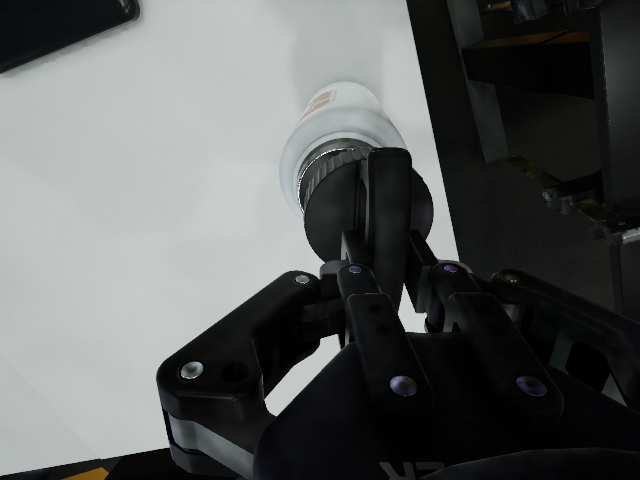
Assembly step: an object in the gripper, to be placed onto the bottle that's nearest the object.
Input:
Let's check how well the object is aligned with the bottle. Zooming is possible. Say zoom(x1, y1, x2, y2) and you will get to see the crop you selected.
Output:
zoom(220, 60, 480, 320)
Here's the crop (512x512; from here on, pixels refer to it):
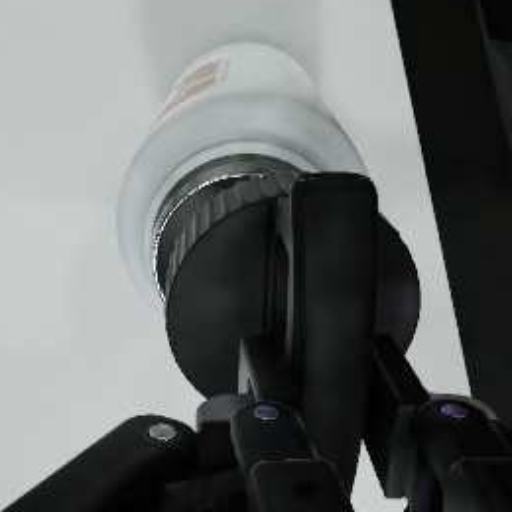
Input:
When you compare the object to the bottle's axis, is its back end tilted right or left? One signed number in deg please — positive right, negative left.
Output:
5.5
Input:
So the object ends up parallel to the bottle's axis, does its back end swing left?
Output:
Yes
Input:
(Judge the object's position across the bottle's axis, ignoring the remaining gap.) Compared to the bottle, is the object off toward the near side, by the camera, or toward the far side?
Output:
Toward the far side, 3.4 mm.
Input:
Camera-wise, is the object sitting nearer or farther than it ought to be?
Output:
farther
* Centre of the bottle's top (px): [245, 265]
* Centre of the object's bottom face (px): [281, 284]
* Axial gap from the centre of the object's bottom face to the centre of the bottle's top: 9.2 mm
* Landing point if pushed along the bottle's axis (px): [280, 273]
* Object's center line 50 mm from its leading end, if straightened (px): [291, 366]
